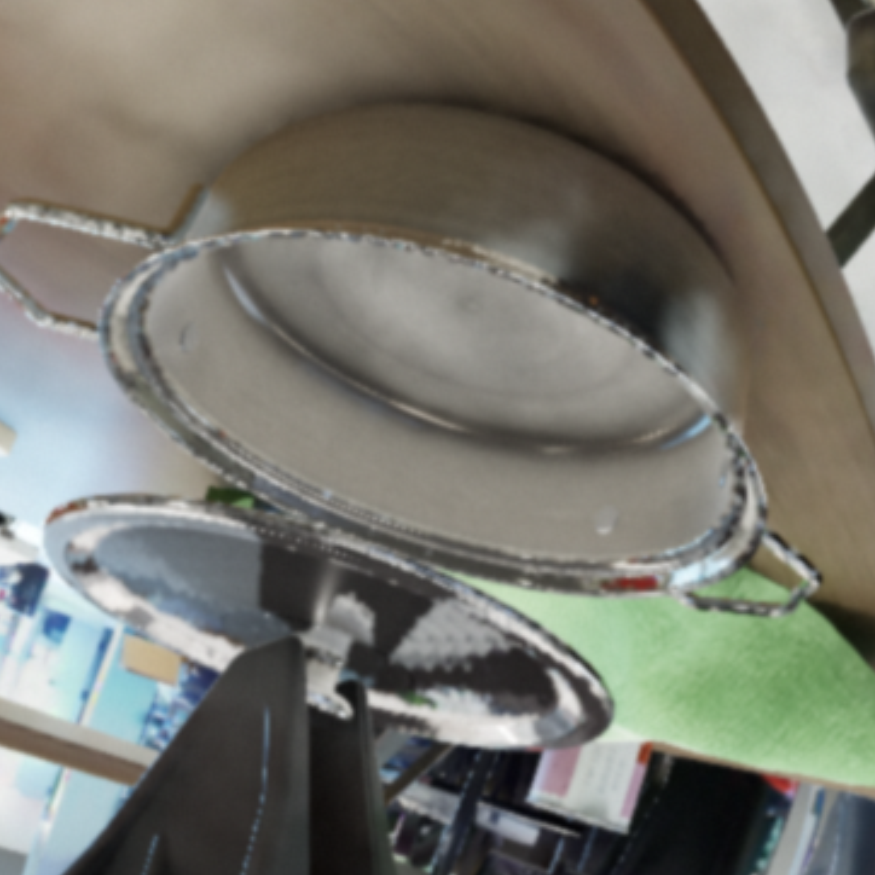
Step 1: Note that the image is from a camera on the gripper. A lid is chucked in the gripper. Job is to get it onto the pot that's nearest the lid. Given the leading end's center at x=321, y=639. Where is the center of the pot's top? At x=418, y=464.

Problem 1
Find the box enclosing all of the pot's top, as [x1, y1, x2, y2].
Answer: [98, 231, 764, 598]

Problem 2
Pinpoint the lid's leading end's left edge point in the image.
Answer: x=54, y=551

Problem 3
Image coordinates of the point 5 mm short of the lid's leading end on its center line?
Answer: x=312, y=667

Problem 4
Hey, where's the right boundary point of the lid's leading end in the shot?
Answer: x=590, y=730

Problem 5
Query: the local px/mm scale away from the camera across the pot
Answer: 2.6

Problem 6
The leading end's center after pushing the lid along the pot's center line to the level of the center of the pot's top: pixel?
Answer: x=370, y=503

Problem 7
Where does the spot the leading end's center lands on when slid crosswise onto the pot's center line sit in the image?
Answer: x=361, y=626

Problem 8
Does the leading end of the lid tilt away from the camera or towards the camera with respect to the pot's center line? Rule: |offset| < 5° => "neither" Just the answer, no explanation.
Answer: Away

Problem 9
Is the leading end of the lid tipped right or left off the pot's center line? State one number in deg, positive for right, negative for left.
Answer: -1.0

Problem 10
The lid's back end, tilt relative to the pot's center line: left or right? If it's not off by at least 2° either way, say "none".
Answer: none

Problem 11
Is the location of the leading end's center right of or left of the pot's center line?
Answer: Left

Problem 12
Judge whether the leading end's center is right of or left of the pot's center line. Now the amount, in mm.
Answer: 5.1 mm left

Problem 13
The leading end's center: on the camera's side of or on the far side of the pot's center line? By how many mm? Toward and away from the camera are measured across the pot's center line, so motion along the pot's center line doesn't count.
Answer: 23.7 mm to the far side

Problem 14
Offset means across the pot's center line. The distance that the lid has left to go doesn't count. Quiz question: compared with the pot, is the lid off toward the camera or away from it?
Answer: Away from it
